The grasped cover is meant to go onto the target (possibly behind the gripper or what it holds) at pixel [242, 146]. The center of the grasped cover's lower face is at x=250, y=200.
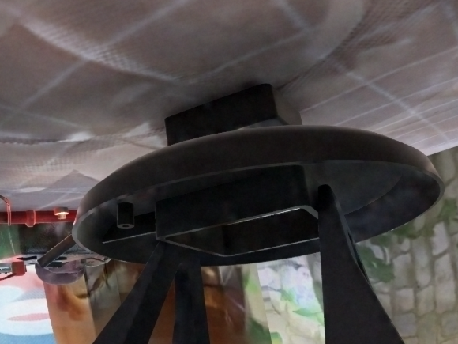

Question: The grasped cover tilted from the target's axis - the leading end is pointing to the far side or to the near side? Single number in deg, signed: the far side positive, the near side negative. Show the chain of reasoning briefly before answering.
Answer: If it were straight, the grasped cover would be seen about 82° from end-on
It's seen about 73° from end-on
Its tail end leans 82 - 73 = 9° to the near side, so its leading end points to the far side
Answer: 9
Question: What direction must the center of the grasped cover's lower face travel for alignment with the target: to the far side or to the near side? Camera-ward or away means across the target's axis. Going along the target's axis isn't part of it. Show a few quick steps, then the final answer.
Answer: Leading end at x=250, y=200, target at x=242, y=146
Gap along the axis ≈ 24.5 mm
Pushed straight on, it lands at x=238, y=137
Its miss has a component of 9.5 px to the near side
Scale that way ≈ 0.72 px/mm
Offset = 9.5 / 0.72 = 13.2 mm
Answer: Far side
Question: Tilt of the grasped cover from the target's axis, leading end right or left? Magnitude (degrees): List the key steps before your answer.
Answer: Leading end at x=250, y=200
10 mm back along its center line: x=254, y=226
If it were straight, that would be at x=255, y=227
The difference has a component of 1.8 px left
At about 2.78 px/mm, that's 1.8 / 2.78 = 0.6 mm
Its tail end leans asin(0.6 / 10) = 3° that way, so its leading end points right
Answer: 3 deg right
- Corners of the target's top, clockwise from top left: x=163, y=151, x=276, y=115, x=309, y=142, x=217, y=168
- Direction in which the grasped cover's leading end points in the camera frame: [-0.12, -0.91, 0.39]
